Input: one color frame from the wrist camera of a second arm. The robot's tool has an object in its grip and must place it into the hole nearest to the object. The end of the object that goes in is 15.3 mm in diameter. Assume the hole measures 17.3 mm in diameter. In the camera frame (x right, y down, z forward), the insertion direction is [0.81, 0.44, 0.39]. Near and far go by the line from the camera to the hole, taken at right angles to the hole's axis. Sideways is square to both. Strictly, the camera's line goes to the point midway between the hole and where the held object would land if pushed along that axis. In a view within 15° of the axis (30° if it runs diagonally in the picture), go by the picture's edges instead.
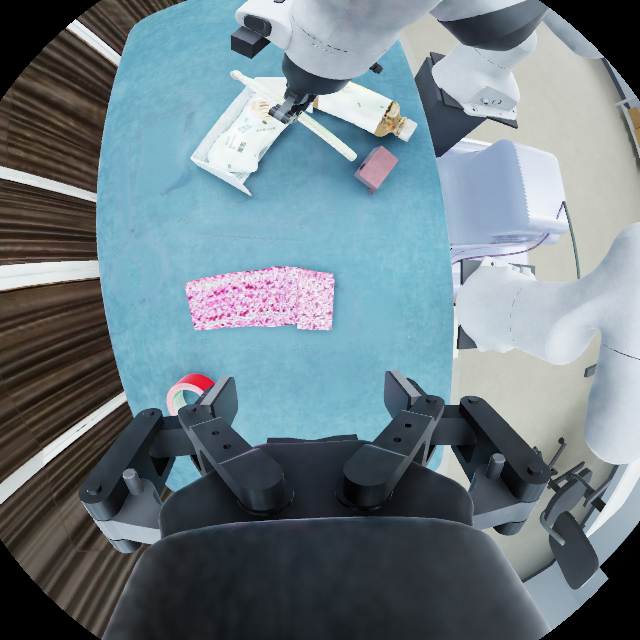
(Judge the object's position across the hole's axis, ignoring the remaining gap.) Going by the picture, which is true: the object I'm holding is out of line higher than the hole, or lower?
higher
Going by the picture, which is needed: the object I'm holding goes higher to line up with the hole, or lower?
lower
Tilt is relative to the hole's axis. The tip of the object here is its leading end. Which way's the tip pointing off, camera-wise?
Away from the camera.
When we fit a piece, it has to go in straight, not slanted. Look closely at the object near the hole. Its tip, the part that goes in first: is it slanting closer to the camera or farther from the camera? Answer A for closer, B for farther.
B
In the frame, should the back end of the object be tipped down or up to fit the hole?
down
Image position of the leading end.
(354, 158)
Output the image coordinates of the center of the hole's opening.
(361, 167)
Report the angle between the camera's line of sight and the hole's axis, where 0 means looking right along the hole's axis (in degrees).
78.3
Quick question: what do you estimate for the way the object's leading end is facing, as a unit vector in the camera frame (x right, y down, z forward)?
[0.76, 0.42, 0.49]
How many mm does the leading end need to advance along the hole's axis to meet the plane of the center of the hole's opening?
17 mm
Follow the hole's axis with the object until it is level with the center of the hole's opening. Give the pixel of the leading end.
(362, 164)
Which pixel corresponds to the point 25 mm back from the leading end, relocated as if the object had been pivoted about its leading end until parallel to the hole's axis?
(341, 149)
